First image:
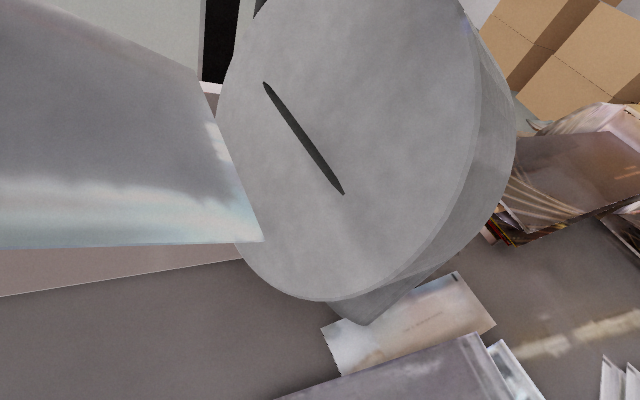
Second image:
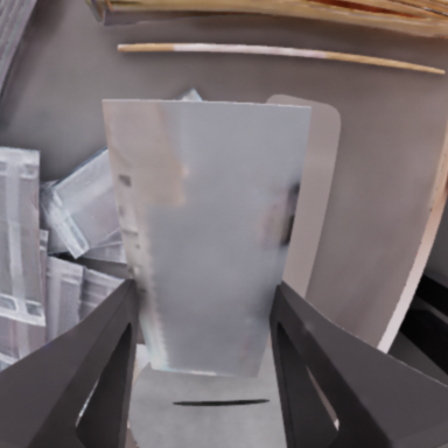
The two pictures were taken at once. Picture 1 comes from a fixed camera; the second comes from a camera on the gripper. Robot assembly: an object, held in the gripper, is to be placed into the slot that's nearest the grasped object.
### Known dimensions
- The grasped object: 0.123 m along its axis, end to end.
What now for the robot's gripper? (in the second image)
Swing the object's back end 6 degrees farther from the camera, pivoting on its leading end. Shift the object 8.8 mm right and 1.9 mm closer to the camera. Then guide it straight in.
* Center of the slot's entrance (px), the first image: (298, 131)
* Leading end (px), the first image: (223, 143)
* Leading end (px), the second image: (204, 374)
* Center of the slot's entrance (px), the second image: (221, 403)
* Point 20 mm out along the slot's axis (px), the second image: (223, 384)
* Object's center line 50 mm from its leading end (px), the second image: (204, 311)
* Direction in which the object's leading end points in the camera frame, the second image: [-0.01, 0.88, 0.47]
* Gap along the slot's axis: 26.1 mm
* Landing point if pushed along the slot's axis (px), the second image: (204, 399)
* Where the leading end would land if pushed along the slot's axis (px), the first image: (308, 158)
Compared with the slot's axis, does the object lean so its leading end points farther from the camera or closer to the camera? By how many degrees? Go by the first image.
Farther, 4 degrees
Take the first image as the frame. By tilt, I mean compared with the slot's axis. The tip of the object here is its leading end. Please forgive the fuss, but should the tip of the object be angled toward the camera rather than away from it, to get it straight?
Yes
